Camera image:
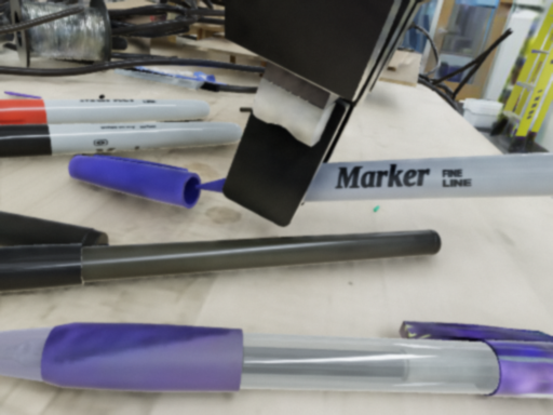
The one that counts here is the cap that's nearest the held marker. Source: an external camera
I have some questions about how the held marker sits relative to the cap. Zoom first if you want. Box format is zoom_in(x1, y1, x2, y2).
zoom_in(130, 140, 240, 250)
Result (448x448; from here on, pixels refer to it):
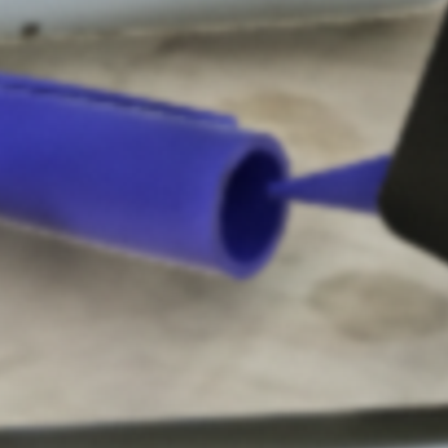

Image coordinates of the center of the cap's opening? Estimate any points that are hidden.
(253, 206)

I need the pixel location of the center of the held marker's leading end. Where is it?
(268, 191)

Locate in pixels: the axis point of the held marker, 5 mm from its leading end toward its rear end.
(325, 189)

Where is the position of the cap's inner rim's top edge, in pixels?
(264, 148)

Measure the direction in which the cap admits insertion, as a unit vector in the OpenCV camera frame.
[-0.92, -0.19, 0.33]

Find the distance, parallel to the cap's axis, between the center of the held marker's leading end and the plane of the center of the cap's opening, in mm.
2 mm

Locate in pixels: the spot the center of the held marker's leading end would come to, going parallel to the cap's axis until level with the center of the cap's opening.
(244, 186)

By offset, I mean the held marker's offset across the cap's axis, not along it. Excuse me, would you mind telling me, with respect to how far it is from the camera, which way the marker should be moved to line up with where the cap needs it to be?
Farther from the camera

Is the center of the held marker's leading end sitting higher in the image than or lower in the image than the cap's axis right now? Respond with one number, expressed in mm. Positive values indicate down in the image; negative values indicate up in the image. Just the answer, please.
-1

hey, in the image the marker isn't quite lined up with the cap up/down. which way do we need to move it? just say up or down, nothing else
down

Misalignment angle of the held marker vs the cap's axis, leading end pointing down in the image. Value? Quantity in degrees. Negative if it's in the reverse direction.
12

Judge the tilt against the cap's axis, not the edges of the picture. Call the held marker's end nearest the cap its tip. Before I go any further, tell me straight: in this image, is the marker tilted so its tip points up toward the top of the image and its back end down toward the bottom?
No
